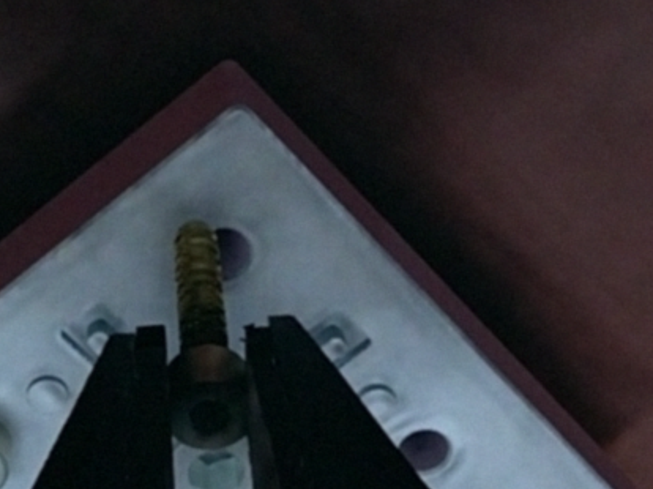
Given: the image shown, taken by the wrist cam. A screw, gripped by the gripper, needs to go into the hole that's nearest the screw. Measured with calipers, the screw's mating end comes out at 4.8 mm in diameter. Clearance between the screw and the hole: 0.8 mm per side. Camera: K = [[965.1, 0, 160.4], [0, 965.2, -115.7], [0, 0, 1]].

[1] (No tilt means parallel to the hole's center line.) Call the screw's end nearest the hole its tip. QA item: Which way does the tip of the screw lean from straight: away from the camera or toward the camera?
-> The tip leans 4° toward the camera.

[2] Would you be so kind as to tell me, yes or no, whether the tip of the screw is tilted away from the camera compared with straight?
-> No

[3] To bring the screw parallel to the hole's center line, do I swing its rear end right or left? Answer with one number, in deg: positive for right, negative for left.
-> +1

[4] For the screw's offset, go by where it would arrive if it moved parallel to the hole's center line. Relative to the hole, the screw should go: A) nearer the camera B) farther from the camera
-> B

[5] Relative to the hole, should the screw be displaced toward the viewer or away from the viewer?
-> Away from the viewer
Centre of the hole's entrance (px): (222, 254)
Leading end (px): (194, 232)
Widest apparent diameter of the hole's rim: 56 px
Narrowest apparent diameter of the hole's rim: 48 px
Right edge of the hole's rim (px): (250, 250)
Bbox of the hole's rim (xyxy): [194, 230, 250, 278]
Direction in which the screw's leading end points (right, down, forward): [-0.02, -0.33, 0.94]
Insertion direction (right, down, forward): [-0.03, -0.27, 0.96]
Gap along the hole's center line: 1.9 mm
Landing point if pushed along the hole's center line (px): (193, 222)
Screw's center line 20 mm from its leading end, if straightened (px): (208, 363)
